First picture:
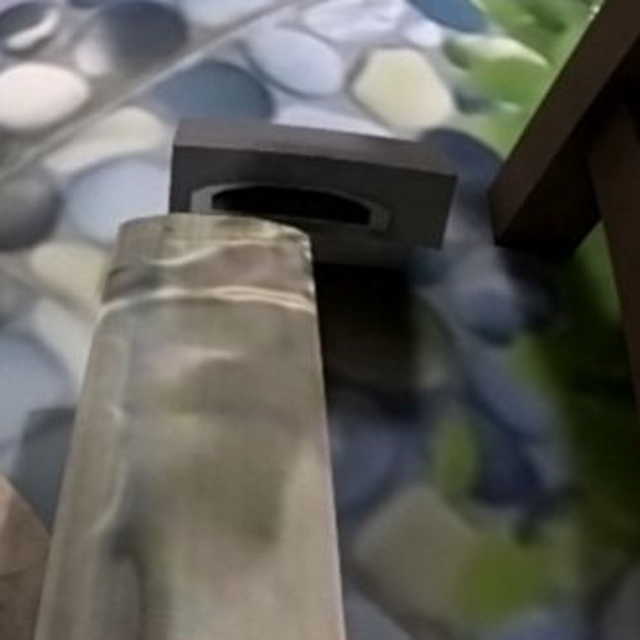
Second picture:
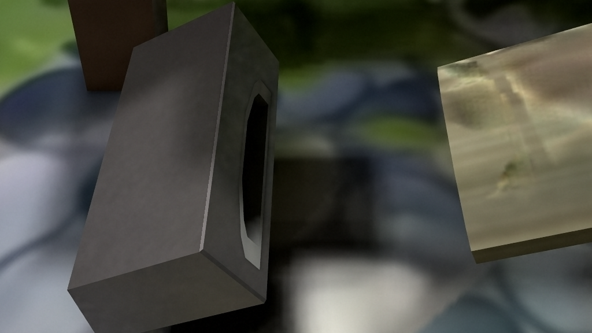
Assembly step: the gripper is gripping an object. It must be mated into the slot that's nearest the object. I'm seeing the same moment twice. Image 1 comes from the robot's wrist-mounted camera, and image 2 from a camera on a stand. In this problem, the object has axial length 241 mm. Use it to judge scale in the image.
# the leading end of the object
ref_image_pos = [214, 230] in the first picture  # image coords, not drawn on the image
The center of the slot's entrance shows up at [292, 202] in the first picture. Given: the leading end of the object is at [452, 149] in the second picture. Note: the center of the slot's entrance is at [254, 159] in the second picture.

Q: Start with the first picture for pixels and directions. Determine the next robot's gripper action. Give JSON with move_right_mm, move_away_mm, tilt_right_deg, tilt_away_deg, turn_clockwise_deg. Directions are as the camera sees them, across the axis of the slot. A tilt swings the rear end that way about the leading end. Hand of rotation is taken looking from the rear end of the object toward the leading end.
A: {"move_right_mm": 20.9, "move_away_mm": 9.8, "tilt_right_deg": 0, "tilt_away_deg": -6, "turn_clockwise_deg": 0}
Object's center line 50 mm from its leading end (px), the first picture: [207, 328]
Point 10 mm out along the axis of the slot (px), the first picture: [293, 212]
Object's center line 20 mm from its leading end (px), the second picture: [560, 123]
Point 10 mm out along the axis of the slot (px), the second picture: [288, 147]
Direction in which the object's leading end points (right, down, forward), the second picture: [-0.92, 0.24, 0.32]
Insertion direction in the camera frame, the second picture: [-0.88, 0.29, 0.39]
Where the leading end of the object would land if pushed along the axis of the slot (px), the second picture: [232, 217]
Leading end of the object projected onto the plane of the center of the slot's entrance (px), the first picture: [218, 175]
